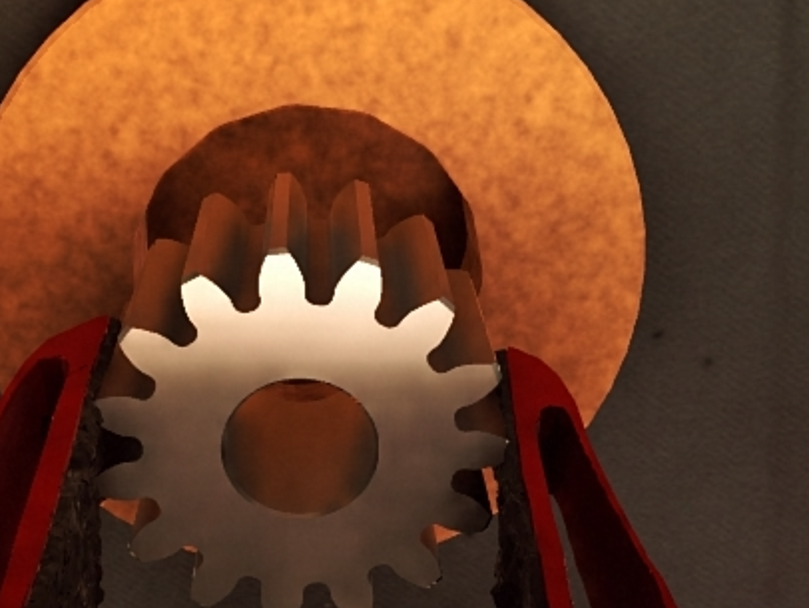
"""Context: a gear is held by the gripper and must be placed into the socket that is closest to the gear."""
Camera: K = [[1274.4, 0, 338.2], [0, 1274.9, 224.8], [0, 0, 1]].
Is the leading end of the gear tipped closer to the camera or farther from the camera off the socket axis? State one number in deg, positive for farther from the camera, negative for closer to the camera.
-1.2
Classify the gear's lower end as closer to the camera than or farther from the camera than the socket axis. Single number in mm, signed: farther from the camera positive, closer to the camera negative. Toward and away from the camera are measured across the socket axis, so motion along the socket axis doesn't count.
3.3
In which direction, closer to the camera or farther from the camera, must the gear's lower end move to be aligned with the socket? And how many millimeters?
closer, 3.3 mm
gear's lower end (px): (302, 343)
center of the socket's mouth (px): (307, 276)
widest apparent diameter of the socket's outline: 350 px
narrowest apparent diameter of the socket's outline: 326 px
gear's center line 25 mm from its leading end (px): (300, 448)
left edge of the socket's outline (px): (131, 279)
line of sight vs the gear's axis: 24.5 deg
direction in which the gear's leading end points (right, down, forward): [-0.02, -0.33, 0.94]
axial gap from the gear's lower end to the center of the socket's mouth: 13.7 mm
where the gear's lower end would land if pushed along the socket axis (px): (302, 300)
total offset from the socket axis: 3.4 mm
